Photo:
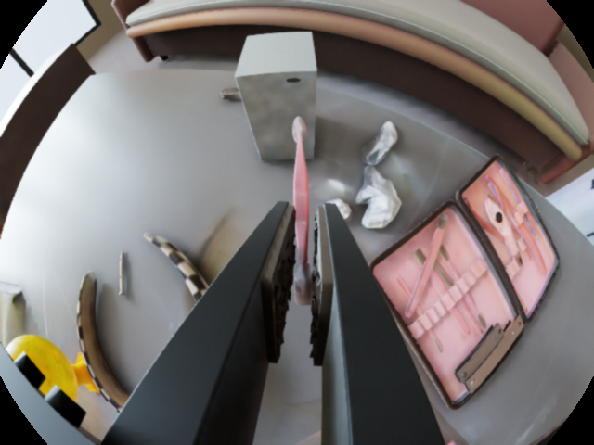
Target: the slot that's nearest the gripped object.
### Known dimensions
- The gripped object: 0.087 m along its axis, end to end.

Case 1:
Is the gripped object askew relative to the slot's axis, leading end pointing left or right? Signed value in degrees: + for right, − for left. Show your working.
Leading end at (298, 117)
50 mm back along its center line: (302, 209)
If it were straight, that would be at (300, 209)
The difference has a component of 2.0 px right
At about 2.49 px/mm, that's 2.0 / 2.49 = 0.8 mm
Its tail end leans asin(0.8 / 50) = 1° that way, so its leading end points left
Final answer: -1

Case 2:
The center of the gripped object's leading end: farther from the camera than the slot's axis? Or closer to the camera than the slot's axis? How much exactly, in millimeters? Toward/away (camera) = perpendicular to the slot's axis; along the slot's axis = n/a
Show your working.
Leading end at (298, 117), slot at (293, 80)
Gap along the axis ≈ 23.2 mm
Pushed straight in, it lands at (297, 89)
Its miss has a component of 9.1 px farther from the camera
Scale that way ≈ 1.34 px/mm
Offset = 9.1 / 1.34 = 6.8 mm
Final answer: Farther, 6.8 mm

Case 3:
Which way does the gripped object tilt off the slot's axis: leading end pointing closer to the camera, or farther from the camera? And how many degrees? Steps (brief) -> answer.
Leading end at (298, 117)
50 mm back along its center line: (302, 209)
If it were straight, that would be at (300, 209)
The difference has a component of 0.4 px closer to the camera
At about 0.88 px/mm, that's 0.4 / 0.88 = 0.5 mm
Its tail end leans asin(0.5 / 50) = 1° that way, so its leading end points farther from the camera
Final answer: Farther, 1 degree
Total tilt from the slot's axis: 1 degree
